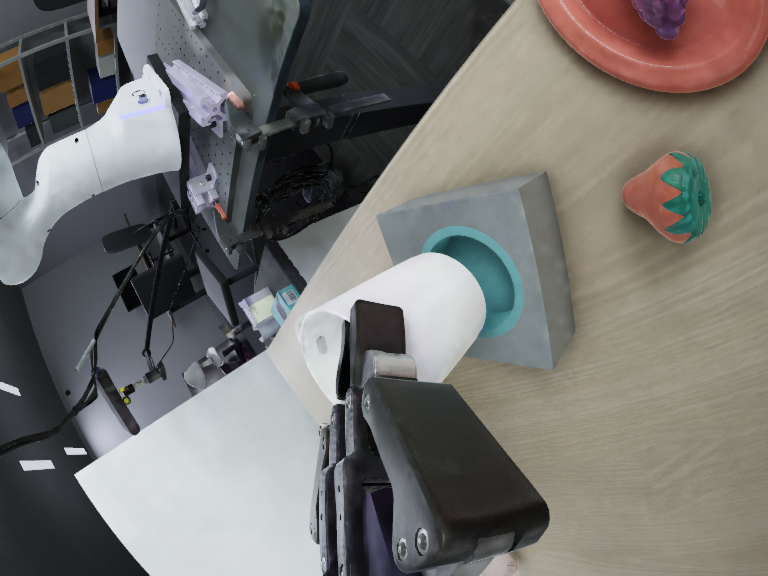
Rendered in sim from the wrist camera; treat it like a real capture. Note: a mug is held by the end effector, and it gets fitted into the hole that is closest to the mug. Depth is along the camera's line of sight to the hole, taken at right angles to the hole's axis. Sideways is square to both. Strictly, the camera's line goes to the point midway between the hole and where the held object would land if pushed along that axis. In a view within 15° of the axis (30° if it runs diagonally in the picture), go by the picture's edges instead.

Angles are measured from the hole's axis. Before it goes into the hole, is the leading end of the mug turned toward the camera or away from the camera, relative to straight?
away

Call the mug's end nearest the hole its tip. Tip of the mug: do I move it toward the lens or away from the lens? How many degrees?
Toward the lens, 5°

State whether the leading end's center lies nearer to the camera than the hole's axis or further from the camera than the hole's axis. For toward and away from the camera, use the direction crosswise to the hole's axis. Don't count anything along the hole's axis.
Further

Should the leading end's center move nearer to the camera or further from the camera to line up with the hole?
Nearer
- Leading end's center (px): (441, 300)
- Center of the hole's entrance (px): (467, 285)
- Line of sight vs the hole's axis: 44 deg
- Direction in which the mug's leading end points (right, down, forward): [0.63, -0.43, 0.65]
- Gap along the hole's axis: 19.0 mm
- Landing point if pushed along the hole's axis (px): (457, 286)
